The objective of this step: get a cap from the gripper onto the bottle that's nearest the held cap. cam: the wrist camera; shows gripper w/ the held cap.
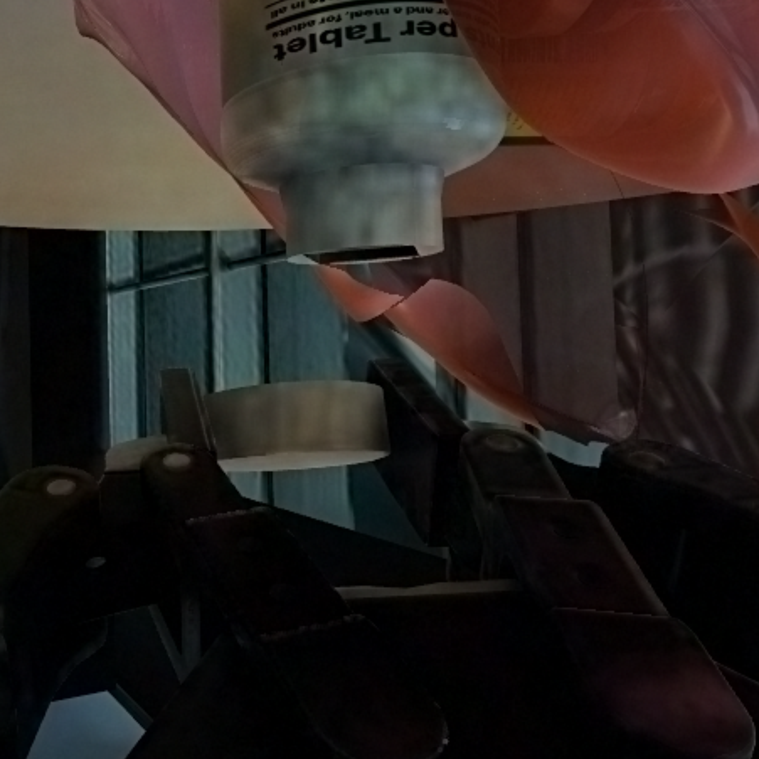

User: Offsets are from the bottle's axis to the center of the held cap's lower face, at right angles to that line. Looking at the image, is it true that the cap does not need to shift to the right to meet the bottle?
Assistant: No
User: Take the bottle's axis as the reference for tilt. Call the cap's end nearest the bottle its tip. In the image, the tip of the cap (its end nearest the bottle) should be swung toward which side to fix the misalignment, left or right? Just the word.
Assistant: right
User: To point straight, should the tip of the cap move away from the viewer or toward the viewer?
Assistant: toward
